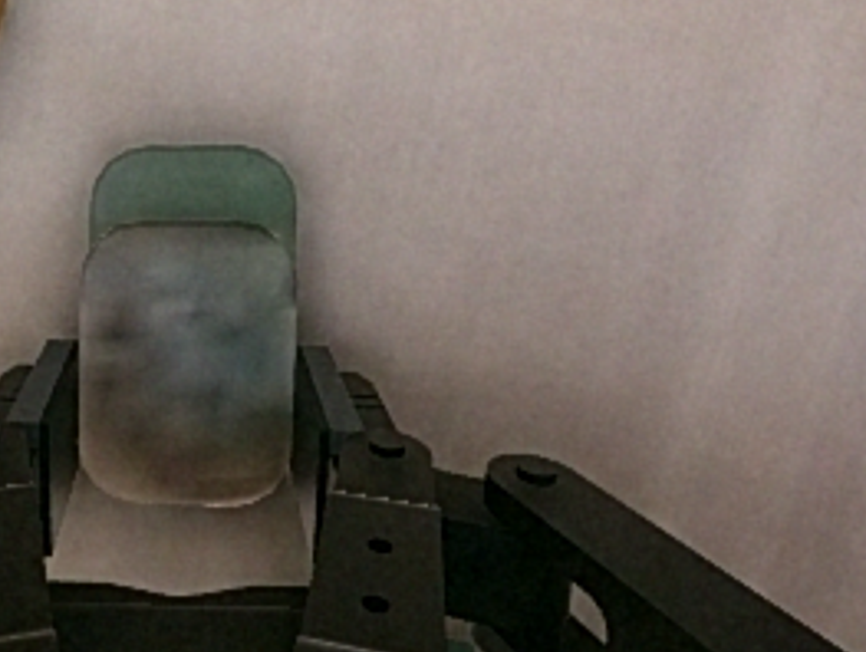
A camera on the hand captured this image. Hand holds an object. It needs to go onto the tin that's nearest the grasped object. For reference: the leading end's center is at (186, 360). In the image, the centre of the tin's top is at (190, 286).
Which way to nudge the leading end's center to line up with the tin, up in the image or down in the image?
up
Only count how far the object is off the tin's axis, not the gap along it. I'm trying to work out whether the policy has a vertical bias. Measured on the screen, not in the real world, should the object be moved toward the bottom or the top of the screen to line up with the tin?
Top
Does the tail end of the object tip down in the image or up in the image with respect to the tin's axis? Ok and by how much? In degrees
0°
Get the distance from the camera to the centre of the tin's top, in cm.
15.5 cm
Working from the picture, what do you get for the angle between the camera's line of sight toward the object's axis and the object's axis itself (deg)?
18°
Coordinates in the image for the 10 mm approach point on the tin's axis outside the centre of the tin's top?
(189, 299)
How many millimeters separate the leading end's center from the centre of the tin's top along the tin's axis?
Can't tell exactly when looking along the axis: probably 0 to 9 mm. A look from the side would settle it.
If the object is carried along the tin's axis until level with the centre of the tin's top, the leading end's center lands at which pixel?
(186, 352)
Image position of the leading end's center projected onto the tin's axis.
(189, 293)
